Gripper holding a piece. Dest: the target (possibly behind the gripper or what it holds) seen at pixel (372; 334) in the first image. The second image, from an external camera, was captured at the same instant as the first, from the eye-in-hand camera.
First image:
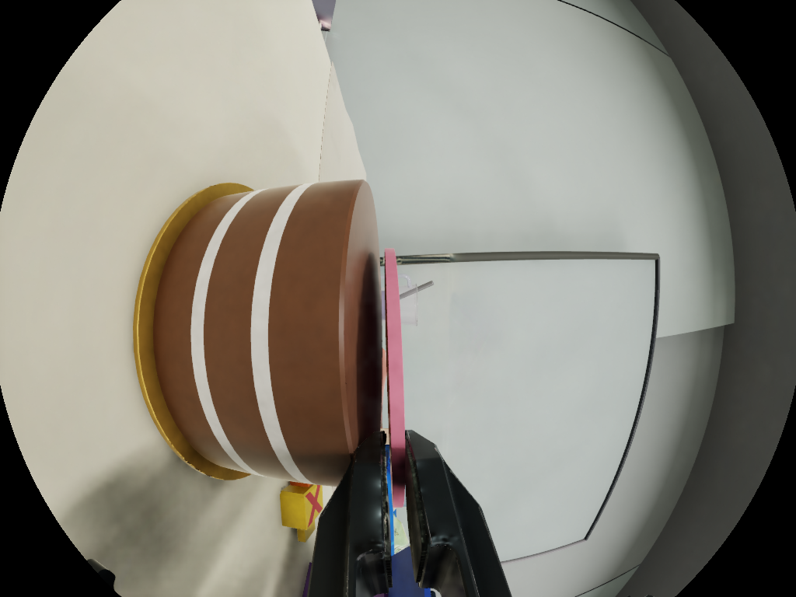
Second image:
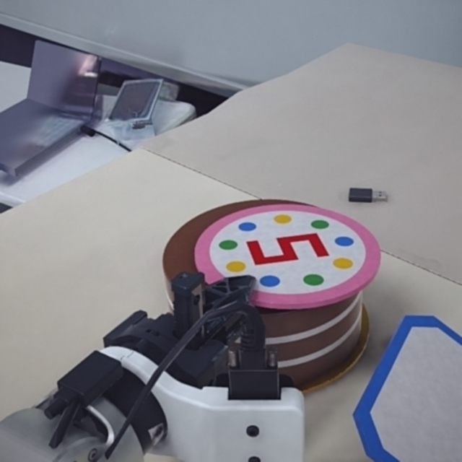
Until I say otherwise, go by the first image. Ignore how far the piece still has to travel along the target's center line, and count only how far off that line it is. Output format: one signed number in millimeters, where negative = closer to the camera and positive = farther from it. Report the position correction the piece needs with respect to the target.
-5.8
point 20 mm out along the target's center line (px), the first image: (415, 333)
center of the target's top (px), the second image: (262, 250)
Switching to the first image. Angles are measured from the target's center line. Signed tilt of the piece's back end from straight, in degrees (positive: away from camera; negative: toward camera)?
+3.2°
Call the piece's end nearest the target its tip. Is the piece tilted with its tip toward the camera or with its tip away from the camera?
It's tilted 3.2° with its tip toward the camera.
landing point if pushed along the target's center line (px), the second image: (287, 261)
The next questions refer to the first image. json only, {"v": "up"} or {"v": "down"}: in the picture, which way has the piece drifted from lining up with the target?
{"v": "down"}
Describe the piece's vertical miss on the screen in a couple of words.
Too far down
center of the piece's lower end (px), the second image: (286, 253)
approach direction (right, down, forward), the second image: [0.07, 0.83, 0.55]
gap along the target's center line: 6.4 mm
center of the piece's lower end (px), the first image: (387, 378)
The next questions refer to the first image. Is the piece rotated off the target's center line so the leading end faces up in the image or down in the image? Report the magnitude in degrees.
down, 1.1 degrees
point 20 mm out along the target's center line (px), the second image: (261, 226)
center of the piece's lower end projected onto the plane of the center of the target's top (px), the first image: (374, 378)
